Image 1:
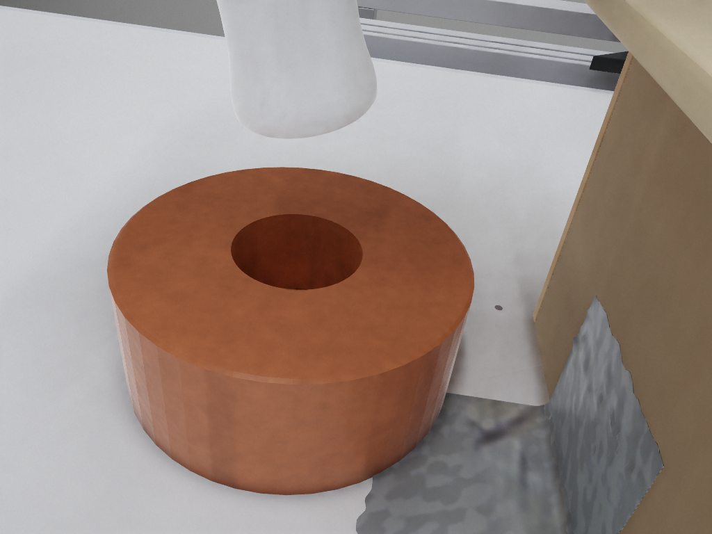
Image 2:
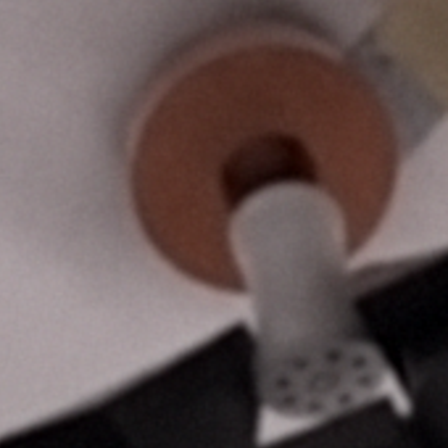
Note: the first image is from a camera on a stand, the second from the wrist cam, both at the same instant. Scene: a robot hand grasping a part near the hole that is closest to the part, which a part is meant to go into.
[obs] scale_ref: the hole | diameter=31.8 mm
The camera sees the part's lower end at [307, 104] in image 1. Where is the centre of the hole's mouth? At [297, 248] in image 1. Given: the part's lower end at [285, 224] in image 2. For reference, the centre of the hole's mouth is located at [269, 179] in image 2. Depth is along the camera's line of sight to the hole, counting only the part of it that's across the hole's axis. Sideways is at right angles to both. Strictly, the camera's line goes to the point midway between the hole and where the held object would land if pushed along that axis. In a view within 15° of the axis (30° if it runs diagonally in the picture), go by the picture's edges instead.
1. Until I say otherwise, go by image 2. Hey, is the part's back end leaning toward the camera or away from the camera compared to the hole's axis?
away
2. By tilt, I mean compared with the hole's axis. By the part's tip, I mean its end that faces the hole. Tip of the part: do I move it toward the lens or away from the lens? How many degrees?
Away from the lens, 12°
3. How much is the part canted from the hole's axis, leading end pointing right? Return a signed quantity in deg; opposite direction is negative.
+7
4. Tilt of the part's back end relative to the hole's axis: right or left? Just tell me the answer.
left
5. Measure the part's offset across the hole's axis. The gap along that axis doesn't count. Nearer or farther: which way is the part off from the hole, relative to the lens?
Nearer
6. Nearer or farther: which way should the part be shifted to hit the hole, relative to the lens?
Farther
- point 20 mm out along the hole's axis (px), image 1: [301, 175]
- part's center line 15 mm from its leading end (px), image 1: [294, 34]
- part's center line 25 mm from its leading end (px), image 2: [300, 289]
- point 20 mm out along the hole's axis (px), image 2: [282, 206]
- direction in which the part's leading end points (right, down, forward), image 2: [-0.11, -0.45, 0.89]
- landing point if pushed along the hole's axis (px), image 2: [262, 174]
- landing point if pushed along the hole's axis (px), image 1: [299, 241]
